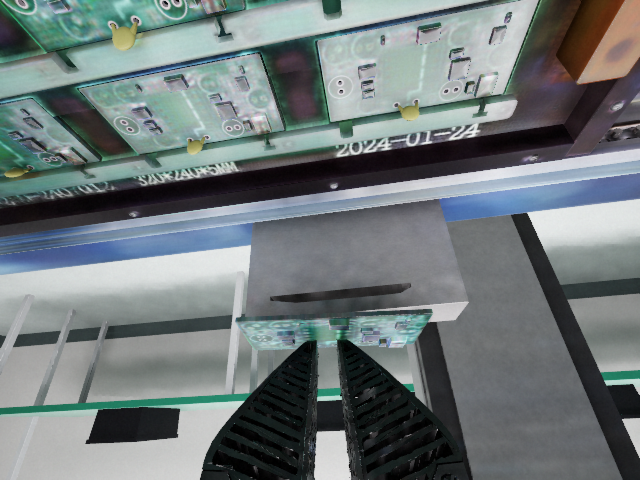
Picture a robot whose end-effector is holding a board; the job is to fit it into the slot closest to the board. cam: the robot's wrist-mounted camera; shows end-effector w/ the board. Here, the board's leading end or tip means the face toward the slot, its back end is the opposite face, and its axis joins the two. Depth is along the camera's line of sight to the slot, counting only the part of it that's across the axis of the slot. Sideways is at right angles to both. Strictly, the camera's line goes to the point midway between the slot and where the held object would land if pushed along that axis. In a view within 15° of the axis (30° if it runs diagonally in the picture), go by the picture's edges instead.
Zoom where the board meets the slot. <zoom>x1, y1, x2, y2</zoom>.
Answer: <zoom>170, 170, 460, 460</zoom>
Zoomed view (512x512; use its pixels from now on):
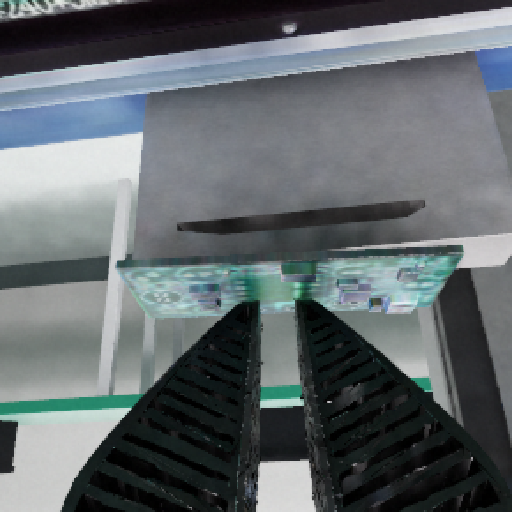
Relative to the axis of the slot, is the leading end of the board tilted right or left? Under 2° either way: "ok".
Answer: Left
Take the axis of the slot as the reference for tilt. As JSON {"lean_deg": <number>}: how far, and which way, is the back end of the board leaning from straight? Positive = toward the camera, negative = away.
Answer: {"lean_deg": -3}
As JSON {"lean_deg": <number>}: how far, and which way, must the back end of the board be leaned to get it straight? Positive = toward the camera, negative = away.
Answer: {"lean_deg": 3}
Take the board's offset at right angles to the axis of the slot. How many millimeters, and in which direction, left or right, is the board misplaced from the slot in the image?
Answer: 11.6 mm, left
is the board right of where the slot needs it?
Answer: no
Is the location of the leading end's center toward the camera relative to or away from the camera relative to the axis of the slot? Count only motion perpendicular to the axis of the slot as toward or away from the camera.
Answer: Toward
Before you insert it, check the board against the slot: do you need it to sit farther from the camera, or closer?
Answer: Farther
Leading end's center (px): [289, 313]
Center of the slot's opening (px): [297, 219]
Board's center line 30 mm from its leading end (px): [289, 264]
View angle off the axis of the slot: 21°
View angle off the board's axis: 17°
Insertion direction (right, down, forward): [0.17, 0.49, 0.86]
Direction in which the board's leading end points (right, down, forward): [0.04, 0.59, 0.81]
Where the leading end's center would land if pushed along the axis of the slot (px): [293, 318]
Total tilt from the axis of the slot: 10°
